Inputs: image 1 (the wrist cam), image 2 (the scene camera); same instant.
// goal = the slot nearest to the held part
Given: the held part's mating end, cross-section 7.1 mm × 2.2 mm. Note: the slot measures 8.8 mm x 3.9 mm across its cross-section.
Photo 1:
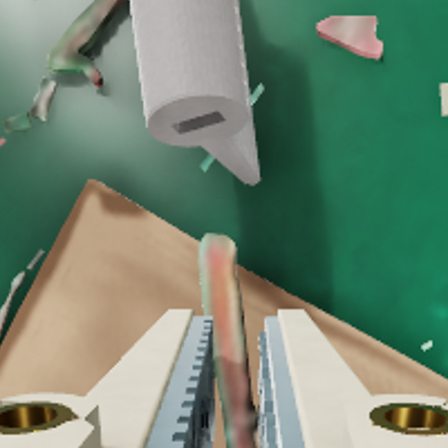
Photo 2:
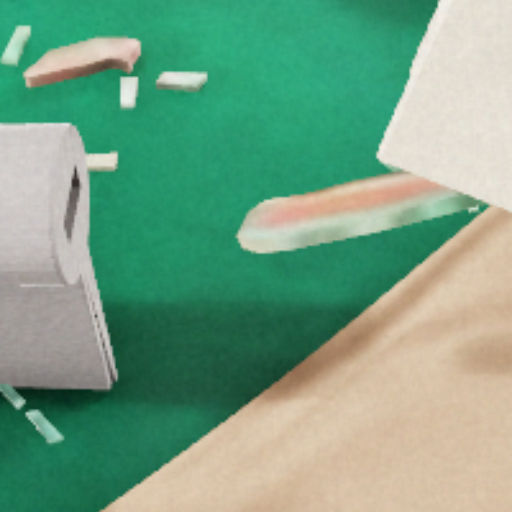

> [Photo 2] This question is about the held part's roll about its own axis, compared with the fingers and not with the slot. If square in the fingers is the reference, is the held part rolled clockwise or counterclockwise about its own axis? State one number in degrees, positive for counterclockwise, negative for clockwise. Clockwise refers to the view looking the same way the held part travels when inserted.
10
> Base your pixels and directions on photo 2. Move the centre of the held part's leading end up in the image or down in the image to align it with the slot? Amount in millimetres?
Up, 3 mm
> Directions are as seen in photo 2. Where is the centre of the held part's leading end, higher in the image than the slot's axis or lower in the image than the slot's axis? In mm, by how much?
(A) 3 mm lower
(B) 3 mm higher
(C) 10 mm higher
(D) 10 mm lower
A
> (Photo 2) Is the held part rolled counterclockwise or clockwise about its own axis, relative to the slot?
Clockwise
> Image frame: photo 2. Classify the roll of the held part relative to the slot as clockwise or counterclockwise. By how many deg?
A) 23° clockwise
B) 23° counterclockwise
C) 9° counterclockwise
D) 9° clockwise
D
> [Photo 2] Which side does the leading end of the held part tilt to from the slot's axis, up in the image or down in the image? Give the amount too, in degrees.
Down, 13°
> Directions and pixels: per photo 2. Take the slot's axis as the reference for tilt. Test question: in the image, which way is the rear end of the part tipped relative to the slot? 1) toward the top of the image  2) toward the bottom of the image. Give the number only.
1
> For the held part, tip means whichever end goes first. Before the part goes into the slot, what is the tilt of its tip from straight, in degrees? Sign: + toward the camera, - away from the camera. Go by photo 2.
-8°
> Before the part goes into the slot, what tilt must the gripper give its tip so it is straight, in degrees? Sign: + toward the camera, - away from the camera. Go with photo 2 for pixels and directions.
+8°
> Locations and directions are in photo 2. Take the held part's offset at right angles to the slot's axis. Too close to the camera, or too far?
Too far.
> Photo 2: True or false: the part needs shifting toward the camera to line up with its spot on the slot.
True
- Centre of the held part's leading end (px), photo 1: (213, 234)
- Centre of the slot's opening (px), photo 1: (198, 122)
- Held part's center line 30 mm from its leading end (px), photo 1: (234, 393)
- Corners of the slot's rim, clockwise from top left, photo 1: (170, 125), (218, 110), (226, 120), (179, 134)
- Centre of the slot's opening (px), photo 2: (72, 204)
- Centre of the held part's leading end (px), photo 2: (240, 234)
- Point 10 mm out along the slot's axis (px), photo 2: (163, 204)
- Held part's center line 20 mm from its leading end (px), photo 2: (429, 191)
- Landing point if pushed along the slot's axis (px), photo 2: (76, 233)
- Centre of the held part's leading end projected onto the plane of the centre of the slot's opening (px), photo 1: (200, 133)
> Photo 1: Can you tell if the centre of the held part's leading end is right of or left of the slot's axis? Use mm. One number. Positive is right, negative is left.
0
